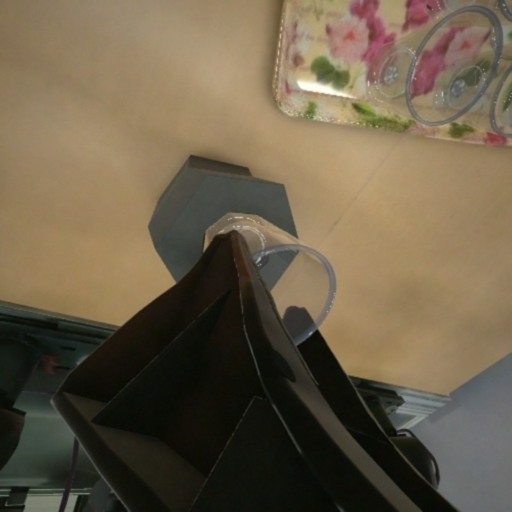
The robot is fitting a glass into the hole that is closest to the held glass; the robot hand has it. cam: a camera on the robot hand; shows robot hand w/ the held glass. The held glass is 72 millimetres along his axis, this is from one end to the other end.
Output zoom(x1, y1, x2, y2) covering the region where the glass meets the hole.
zoom(130, 130, 360, 360)
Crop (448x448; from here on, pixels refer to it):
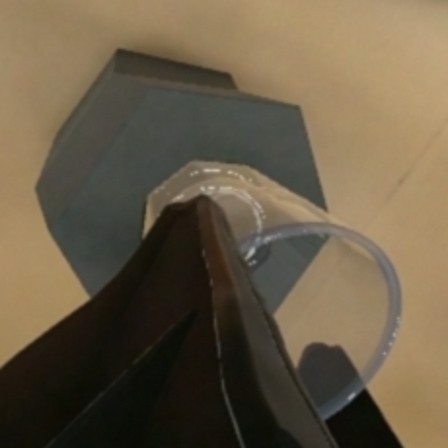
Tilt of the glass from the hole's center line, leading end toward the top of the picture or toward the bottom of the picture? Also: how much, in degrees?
Up, 4°
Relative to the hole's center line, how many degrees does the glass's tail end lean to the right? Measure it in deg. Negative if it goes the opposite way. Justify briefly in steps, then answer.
Leading end at (208, 222)
50 mm back along its center line: (256, 296)
If it were straight, that would be at (275, 280)
The difference has a component of 19.3 px to the left
At about 3.28 px/mm, that's 19.3 / 3.28 = 5.9 mm
Its tail end leans asin(5.9 / 50) = 7° that way, so its leading end points to the right
Answer: -7
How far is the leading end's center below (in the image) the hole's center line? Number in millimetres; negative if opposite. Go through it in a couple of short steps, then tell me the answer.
Leading end at (208, 222), hole at (211, 232)
Gap along the axis ≈ 7.2 mm
Pushed straight in, it lands at (200, 216)
Its miss has a component of 18.3 px toward the top of the picture
Scale that way ≈ 2.48 px/mm
Offset = 18.3 / 2.48 = 7.4 mm
Answer: -7.4
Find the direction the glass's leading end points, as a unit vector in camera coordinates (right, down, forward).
[-0.33, -0.45, 0.83]
